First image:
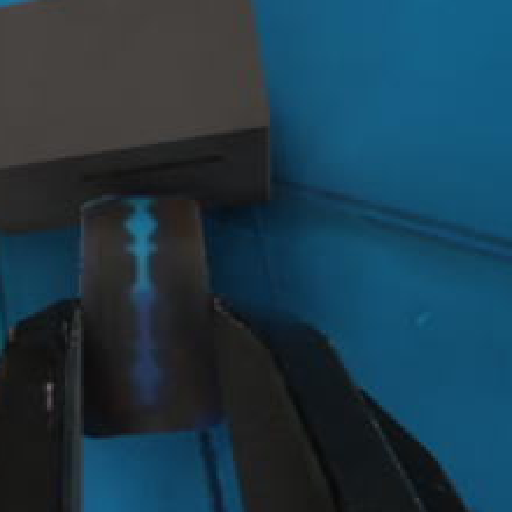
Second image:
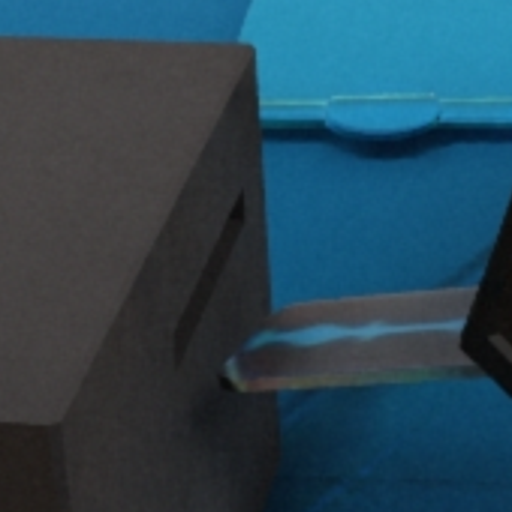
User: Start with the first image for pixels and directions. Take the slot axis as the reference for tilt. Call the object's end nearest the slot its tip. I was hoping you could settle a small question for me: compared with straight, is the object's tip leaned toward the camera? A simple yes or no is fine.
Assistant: No
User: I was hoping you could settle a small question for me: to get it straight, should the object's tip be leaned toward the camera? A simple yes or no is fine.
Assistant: Yes
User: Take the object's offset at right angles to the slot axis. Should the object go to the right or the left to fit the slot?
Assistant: It should go to the right.
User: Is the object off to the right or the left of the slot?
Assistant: It's off to the left.
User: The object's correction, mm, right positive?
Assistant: 2.2 mm
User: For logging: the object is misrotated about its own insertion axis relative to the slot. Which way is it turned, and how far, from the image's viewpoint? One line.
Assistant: clockwise 14 degrees
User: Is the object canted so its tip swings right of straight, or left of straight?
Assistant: Right
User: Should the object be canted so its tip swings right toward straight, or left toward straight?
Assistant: Left
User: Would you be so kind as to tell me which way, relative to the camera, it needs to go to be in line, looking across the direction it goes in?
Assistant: Toward the camera
